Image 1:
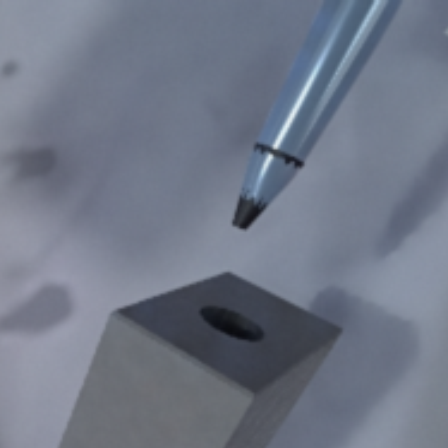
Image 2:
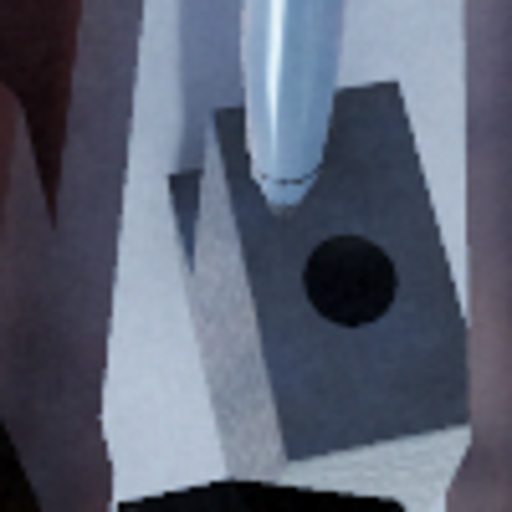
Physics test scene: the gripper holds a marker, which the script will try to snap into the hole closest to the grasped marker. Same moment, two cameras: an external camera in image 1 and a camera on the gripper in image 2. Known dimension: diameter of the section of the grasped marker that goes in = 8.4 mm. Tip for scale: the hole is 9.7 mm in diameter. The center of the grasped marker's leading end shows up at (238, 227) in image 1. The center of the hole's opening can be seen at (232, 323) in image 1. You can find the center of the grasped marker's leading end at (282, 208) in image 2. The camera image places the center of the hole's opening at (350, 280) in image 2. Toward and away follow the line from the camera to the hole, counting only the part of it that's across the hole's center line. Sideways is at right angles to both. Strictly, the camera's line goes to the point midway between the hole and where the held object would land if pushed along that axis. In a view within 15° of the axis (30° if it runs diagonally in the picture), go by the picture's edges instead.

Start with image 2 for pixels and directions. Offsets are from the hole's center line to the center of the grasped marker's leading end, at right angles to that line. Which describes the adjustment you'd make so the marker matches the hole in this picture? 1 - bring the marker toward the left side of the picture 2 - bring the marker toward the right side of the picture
2
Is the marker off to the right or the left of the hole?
It's off to the left.
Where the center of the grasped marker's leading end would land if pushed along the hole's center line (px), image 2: (274, 246)
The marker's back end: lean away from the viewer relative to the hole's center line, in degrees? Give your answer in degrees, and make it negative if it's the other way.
+10
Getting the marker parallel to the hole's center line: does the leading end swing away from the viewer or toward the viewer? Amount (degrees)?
10° away
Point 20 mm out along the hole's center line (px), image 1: (306, 181)
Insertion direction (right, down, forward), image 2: [-0.09, 0.52, 0.85]
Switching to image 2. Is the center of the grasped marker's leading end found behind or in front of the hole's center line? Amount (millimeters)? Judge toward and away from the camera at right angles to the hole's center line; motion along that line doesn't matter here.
1.1 mm behind
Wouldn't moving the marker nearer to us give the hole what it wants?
Yes
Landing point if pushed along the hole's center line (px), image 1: (206, 295)
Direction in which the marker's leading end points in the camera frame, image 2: [-0.04, 0.68, 0.74]
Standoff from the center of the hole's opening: 10.7 mm
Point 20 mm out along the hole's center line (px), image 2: (375, 210)
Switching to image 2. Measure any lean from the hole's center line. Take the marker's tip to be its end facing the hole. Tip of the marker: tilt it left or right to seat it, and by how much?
Left by 6°
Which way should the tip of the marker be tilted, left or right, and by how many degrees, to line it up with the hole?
Left, 6 degrees
